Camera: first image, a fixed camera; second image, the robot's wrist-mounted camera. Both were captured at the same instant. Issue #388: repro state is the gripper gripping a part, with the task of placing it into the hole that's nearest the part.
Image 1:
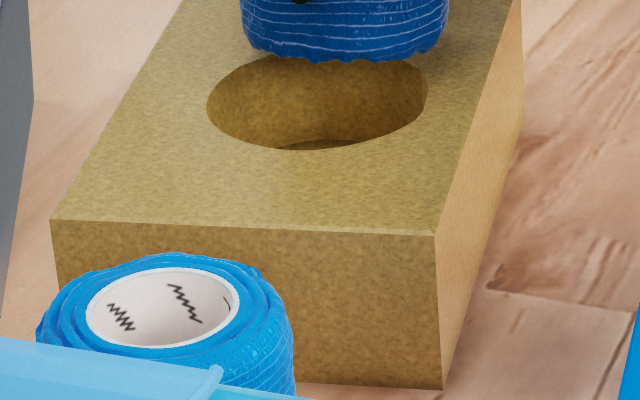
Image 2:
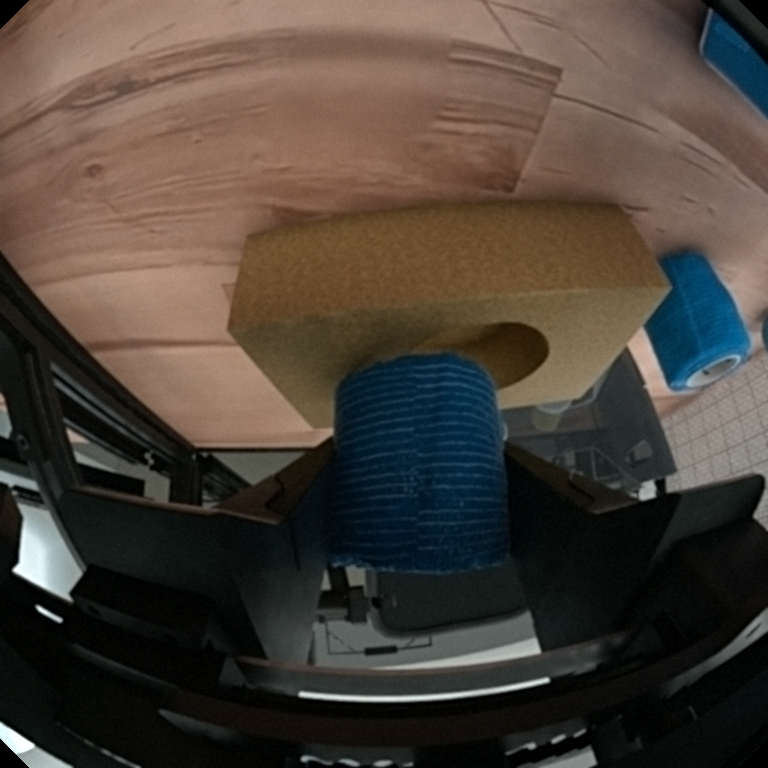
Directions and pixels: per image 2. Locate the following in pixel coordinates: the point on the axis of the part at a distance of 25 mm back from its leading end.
[416, 465]
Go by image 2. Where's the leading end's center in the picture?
[414, 386]
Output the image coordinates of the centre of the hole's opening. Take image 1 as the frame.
[319, 96]
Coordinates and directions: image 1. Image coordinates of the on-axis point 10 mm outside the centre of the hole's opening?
[315, 56]
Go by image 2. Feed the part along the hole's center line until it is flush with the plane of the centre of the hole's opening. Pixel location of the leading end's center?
[412, 369]
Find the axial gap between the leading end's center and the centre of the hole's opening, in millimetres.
6.0 mm
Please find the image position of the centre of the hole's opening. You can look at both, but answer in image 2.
[475, 366]
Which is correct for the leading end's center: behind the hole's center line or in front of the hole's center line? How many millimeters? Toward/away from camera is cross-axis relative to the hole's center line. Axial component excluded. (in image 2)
in front, 5.5 mm
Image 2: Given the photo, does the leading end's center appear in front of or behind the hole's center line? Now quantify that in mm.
in front, 5.5 mm
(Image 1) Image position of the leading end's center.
[348, 33]
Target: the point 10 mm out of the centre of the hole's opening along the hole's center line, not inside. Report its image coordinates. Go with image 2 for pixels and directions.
[480, 394]
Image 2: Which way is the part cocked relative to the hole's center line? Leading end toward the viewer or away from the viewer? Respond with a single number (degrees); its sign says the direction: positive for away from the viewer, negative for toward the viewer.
1
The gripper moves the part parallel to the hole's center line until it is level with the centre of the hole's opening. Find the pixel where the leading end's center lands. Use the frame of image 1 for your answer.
[349, 56]
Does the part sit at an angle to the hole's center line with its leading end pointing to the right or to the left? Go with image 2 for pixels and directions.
right
